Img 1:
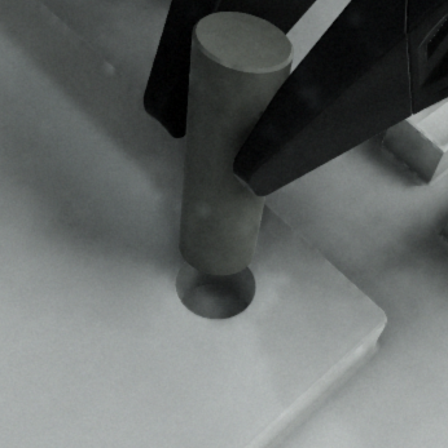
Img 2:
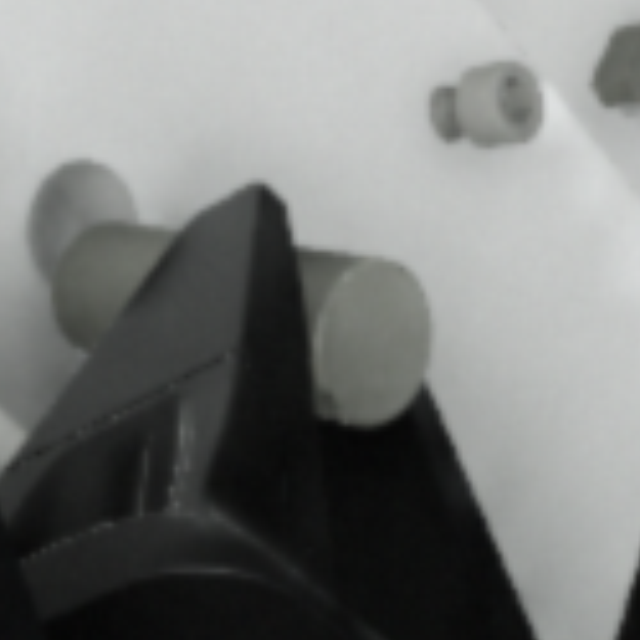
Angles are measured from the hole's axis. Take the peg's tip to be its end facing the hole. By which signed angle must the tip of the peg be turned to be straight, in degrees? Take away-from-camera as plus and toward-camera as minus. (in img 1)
+8.4°
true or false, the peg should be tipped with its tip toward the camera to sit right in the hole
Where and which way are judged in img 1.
false
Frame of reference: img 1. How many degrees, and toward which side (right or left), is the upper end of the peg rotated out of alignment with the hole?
2.9° to the right
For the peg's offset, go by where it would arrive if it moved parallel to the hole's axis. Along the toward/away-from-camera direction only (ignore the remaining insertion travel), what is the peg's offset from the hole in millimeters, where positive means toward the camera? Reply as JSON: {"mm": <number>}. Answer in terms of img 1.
{"mm": -7.5}
